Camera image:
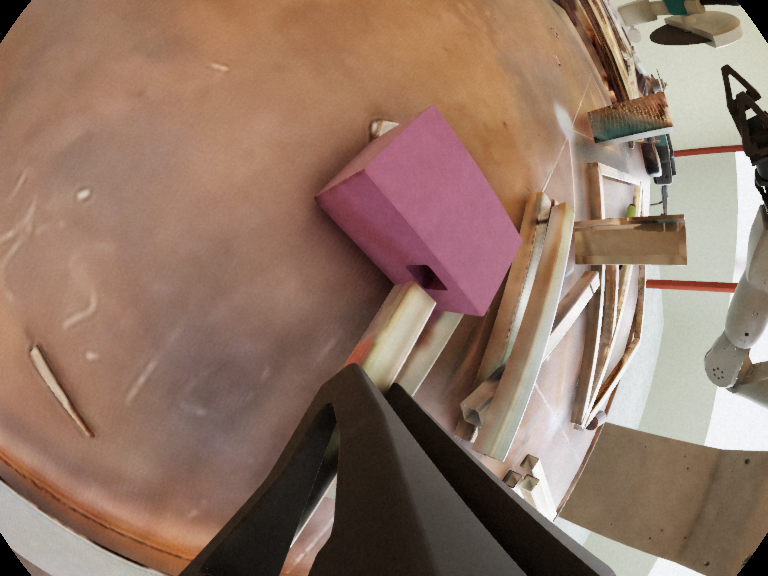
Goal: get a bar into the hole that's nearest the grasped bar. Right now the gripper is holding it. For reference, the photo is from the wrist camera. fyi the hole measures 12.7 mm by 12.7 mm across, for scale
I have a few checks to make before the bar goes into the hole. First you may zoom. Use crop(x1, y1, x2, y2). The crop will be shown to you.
crop(290, 240, 480, 430)
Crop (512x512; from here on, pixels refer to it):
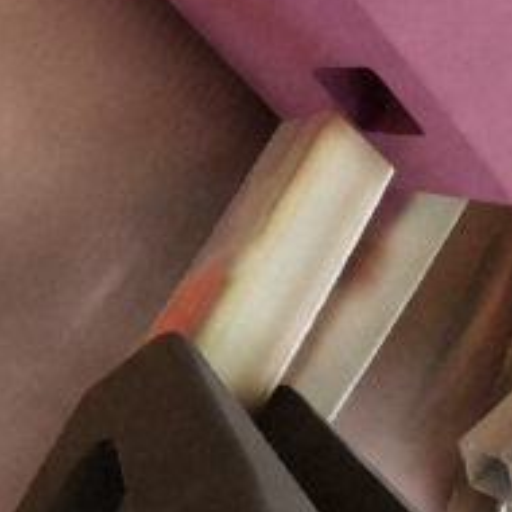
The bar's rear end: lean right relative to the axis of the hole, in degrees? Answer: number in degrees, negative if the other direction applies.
4
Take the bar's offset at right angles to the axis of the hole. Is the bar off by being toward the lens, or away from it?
Away from the lens, 3 mm.
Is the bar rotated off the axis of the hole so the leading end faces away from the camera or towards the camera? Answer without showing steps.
Away
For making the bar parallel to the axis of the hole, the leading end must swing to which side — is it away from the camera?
No
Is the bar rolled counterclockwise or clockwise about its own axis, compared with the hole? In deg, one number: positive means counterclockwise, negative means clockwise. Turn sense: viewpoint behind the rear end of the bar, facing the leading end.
7
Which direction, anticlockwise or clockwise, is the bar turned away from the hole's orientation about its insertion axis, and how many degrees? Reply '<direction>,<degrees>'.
anticlockwise,7
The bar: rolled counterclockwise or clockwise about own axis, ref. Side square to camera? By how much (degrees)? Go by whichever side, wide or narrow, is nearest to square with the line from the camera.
28° clockwise
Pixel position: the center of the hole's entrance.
(366, 101)
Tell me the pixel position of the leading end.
(336, 147)
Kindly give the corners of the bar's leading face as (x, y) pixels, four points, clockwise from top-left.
(277, 123), (333, 109), (397, 172), (338, 181)
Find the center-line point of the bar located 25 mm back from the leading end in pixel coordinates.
(237, 315)
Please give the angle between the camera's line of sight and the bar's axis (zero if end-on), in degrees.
62
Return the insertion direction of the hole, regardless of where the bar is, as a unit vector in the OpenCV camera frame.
[0.56, -0.76, 0.32]
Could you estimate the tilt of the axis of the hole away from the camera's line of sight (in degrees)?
65
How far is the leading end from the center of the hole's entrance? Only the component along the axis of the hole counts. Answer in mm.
6 mm
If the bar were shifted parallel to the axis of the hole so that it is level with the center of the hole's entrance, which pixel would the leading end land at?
(362, 109)
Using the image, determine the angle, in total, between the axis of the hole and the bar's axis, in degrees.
8
